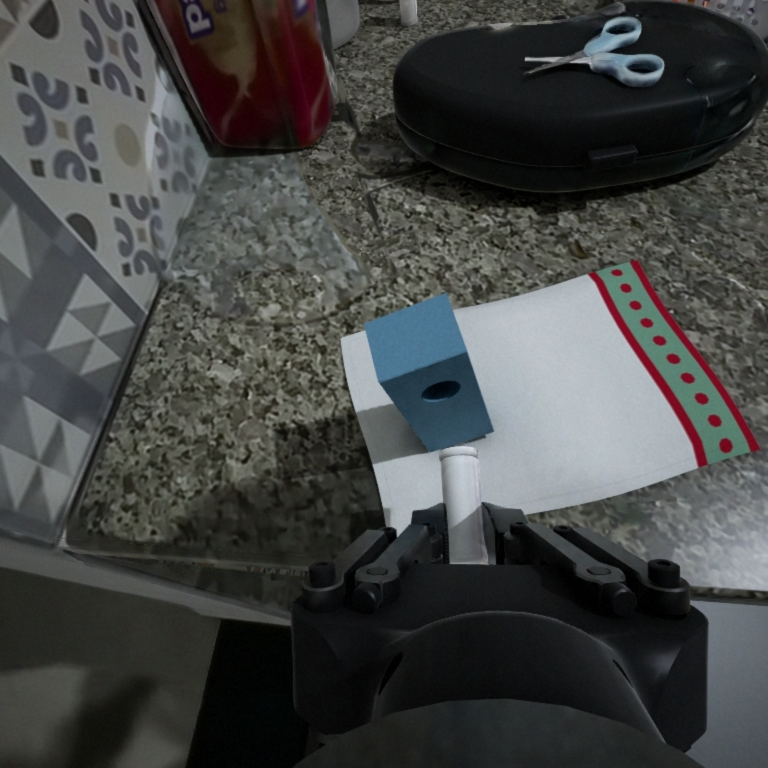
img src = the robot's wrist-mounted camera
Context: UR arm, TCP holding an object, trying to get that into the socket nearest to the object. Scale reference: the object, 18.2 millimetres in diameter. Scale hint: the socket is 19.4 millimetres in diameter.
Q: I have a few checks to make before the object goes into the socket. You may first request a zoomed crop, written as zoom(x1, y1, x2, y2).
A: zoom(350, 330, 620, 600)
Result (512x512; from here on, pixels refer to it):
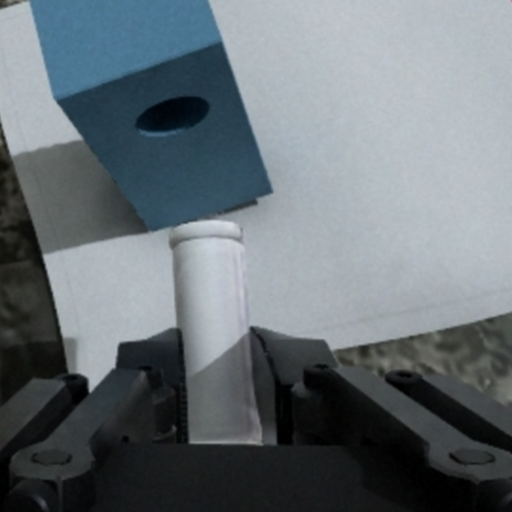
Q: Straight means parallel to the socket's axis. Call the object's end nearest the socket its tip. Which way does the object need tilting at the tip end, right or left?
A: Left
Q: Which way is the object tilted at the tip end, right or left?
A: Right
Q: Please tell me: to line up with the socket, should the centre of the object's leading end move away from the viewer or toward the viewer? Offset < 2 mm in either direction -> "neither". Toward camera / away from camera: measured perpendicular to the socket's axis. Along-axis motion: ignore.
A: toward
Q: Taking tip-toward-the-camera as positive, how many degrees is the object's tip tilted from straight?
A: 3 degrees
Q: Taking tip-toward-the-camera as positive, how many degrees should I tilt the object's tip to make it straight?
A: -3 degrees
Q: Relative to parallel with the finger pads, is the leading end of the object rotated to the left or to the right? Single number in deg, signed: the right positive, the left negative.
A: -1
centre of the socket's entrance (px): (172, 117)
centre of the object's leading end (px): (206, 231)
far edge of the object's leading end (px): (209, 241)
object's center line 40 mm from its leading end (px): (219, 402)
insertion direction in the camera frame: [-0.21, -0.85, 0.49]
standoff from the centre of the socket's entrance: 29.1 mm
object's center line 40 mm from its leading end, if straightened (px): (257, 395)
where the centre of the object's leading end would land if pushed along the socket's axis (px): (173, 128)
